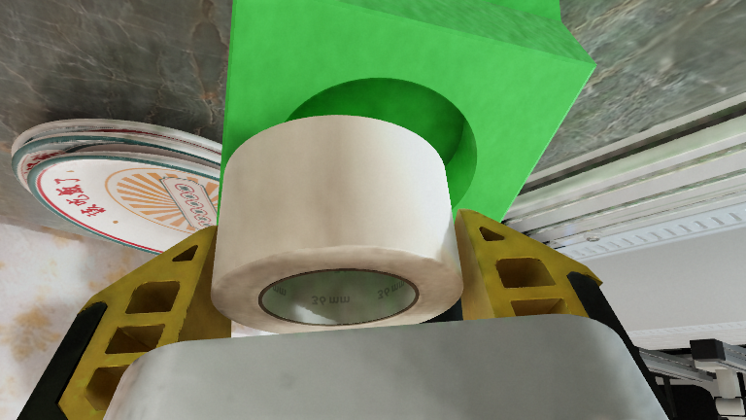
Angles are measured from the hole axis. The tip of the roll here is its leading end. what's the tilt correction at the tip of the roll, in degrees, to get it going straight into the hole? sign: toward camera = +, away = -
-16°
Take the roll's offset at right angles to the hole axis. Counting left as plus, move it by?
-12.4 mm
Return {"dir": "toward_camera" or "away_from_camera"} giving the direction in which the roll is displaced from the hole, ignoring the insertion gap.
{"dir": "toward_camera"}
